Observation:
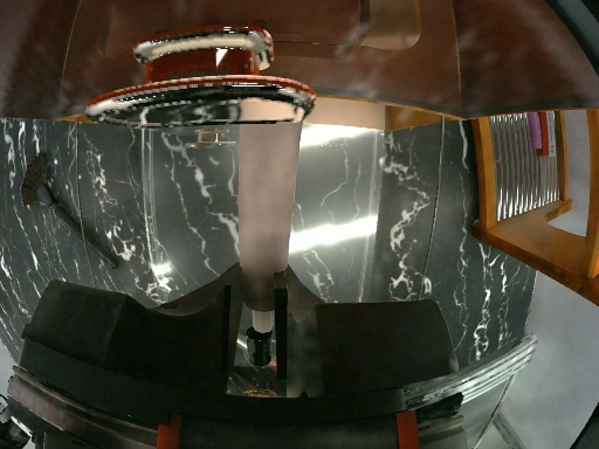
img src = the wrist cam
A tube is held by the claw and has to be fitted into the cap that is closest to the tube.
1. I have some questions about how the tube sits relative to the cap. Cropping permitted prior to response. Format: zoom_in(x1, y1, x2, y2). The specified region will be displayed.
zoom_in(210, 250, 330, 370)
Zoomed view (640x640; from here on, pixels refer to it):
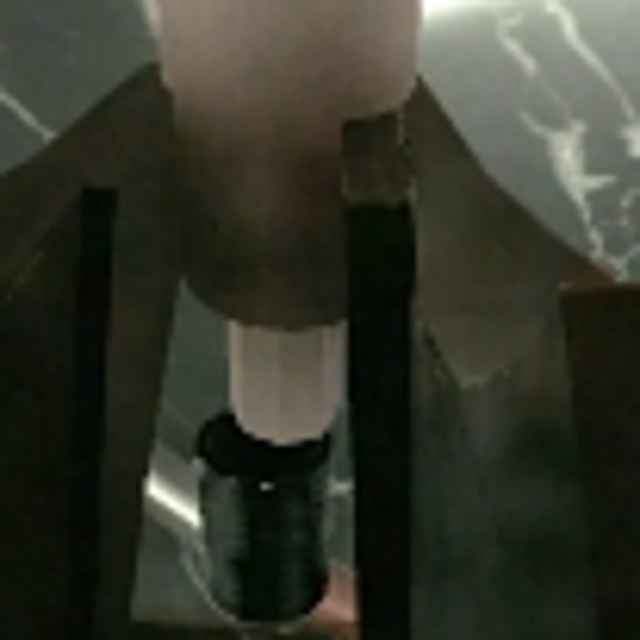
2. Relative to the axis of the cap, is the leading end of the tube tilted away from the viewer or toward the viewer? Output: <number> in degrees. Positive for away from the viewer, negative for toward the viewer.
10.4
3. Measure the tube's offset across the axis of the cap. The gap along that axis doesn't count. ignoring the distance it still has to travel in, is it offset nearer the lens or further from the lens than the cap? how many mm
nearer the lens, 3.2 mm
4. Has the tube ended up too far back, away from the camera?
No
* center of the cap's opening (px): x=264, y=441
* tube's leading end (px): x=284, y=405
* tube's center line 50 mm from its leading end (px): x=287, y=55
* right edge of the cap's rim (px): x=322, y=442
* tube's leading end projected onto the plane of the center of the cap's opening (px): x=285, y=457
